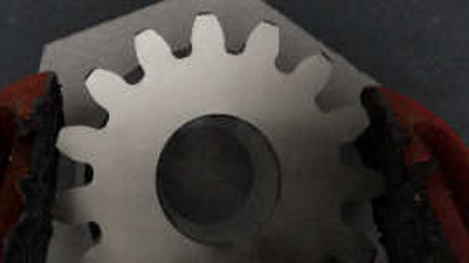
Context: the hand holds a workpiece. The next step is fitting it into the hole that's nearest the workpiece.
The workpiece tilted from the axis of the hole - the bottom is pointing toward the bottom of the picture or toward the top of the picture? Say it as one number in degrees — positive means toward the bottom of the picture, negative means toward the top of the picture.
-8
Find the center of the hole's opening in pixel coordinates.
[207, 174]
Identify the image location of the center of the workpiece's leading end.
[206, 173]
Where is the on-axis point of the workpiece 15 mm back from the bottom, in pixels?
[213, 176]
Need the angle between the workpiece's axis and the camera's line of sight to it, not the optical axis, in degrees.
4
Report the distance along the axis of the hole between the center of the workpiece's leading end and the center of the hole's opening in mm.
Unclear from nearly end-on: about 0 to 11 mm. A look from the side would help.
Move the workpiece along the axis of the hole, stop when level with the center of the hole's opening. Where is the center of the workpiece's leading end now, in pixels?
[204, 176]
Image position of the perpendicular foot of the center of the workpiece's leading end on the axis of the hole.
[208, 171]
